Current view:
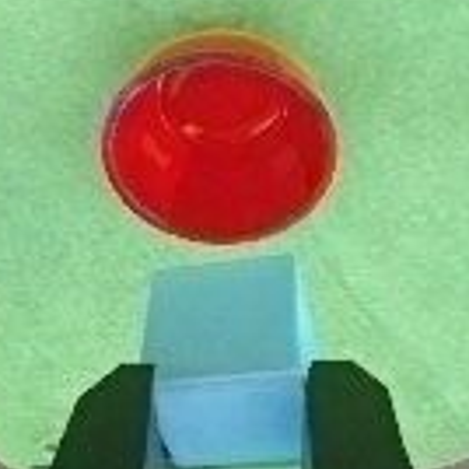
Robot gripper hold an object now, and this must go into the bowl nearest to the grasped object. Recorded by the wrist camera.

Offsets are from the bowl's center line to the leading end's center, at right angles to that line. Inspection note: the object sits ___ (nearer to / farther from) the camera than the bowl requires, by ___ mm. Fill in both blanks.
Farther from, 8 mm

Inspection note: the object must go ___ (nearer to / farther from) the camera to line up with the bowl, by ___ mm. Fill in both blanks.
Nearer to, 8 mm

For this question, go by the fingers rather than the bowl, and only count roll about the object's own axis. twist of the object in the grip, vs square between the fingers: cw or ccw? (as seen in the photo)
ccw

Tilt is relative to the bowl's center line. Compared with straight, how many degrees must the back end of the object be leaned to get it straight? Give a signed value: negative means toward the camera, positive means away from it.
-4°

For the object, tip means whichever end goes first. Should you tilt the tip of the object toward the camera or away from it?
away

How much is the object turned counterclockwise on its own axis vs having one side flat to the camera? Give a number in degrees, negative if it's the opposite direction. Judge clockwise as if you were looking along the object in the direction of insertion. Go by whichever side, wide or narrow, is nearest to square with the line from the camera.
13

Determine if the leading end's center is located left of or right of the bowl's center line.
Right

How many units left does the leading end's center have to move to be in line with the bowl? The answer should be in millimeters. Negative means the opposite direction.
5

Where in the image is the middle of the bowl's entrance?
[217, 158]

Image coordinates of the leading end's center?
[235, 304]

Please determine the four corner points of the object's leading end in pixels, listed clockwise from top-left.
[149, 268], [294, 250], [315, 338], [184, 351]

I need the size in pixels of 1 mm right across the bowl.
5.0

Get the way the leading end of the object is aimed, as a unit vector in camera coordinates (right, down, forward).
[0.08, -0.65, 0.75]

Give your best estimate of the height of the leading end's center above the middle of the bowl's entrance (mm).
32

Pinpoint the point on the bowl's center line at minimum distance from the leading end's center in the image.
[207, 269]

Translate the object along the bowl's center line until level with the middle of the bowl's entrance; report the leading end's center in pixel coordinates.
[241, 191]

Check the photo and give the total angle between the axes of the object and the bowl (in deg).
4

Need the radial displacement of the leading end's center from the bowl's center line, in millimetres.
9
